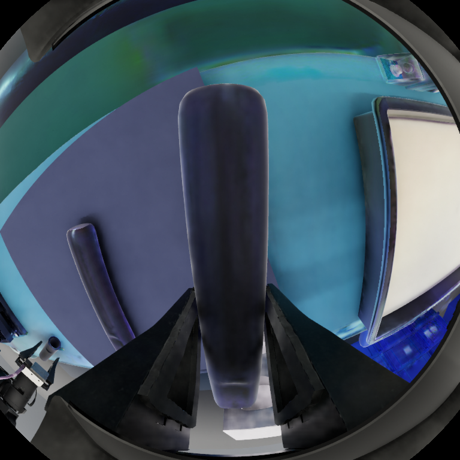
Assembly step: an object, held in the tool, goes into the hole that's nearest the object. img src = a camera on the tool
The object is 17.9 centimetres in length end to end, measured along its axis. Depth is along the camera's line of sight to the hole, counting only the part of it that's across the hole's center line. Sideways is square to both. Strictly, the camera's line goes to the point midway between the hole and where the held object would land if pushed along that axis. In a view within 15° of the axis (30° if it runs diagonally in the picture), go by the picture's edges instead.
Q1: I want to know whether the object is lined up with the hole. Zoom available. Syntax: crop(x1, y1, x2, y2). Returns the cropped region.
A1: crop(90, 220, 310, 440)
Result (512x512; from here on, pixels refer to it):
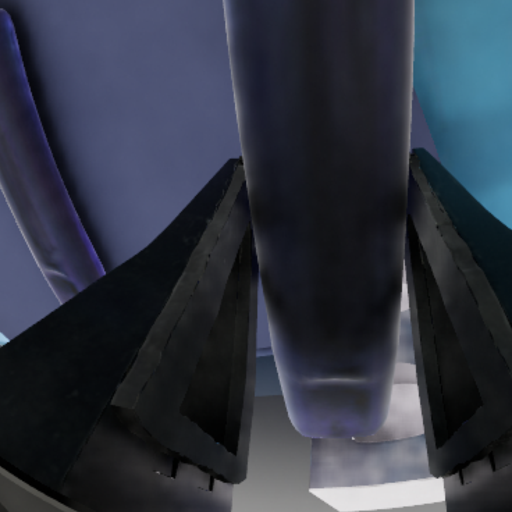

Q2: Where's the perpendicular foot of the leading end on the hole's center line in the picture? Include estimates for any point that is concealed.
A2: (384, 395)

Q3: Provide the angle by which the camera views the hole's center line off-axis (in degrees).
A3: 25°

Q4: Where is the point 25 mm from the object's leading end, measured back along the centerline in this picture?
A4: (336, 368)

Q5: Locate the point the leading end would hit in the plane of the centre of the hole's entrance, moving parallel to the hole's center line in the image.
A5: (344, 411)

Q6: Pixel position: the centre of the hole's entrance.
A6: (388, 403)

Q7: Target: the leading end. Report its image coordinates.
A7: (338, 403)

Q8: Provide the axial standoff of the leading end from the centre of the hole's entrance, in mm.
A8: 8 mm

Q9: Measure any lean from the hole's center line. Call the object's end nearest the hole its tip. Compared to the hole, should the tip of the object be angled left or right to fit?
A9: Right.

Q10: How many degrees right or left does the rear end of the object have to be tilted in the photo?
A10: 12° left.
